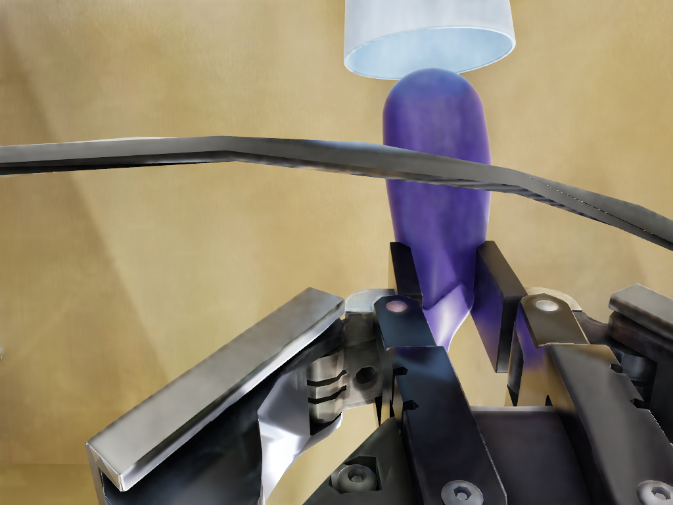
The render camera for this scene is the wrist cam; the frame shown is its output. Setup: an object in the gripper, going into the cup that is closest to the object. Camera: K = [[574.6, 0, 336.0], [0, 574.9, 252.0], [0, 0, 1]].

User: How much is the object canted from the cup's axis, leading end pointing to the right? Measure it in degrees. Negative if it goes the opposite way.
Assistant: -1

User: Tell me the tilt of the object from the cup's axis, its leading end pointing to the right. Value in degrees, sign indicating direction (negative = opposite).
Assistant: -1
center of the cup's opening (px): (427, 57)
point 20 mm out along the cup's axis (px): (431, 126)
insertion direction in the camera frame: [-0.06, -1.00, -0.04]

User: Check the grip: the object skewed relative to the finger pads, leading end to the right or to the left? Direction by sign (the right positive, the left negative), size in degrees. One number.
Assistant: -4
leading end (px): (428, 69)

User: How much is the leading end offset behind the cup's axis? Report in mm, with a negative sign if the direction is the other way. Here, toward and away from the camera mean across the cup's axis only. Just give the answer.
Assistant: +7.0
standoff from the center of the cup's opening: 1.8 mm

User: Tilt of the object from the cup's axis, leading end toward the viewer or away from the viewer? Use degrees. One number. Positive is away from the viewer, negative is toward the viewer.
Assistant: +4

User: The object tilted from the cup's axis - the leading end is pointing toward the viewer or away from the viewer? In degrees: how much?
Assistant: away, 4°
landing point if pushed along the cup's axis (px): (427, 63)
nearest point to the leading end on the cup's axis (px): (428, 63)
